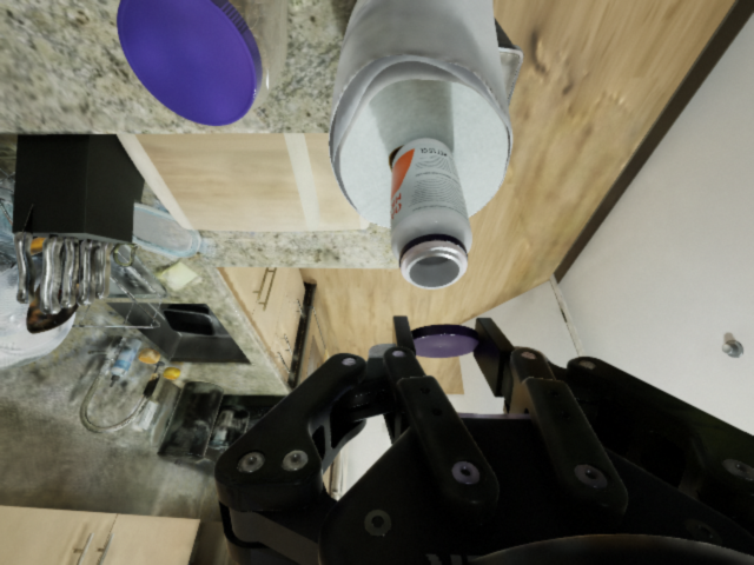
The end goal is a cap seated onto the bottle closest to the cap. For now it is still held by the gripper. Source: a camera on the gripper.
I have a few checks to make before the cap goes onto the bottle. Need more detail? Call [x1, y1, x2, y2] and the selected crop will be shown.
[350, 230, 500, 380]
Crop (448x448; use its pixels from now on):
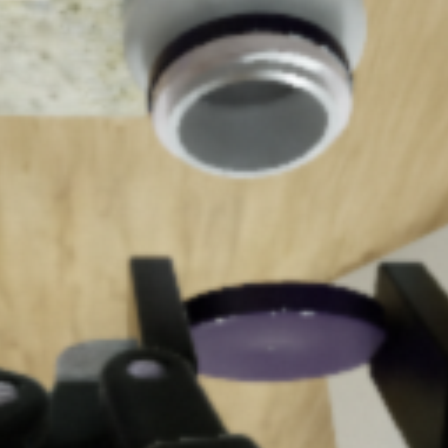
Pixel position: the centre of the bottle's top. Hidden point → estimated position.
(252, 129)
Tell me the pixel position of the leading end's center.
(272, 322)
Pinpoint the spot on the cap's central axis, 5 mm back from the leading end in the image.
(274, 350)
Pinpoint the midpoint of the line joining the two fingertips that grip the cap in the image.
(271, 306)
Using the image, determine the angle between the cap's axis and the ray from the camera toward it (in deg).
70 deg
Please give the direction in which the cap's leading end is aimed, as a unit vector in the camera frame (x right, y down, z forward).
[0.02, -0.87, 0.50]
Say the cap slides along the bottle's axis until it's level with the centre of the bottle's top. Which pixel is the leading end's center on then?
(254, 155)
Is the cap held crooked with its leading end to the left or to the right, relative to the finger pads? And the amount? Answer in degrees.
Can't tell exactly from this view: somewhere between 6 deg left and 23 deg right. I'd look again from closer, or from another side.
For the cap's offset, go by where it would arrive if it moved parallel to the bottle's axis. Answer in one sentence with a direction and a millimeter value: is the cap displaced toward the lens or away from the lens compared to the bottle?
It is displaced 8 mm away from the lens.
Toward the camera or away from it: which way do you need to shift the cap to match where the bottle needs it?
Toward
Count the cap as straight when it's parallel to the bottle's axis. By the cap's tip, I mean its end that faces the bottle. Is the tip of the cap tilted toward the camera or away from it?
toward
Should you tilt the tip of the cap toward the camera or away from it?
away
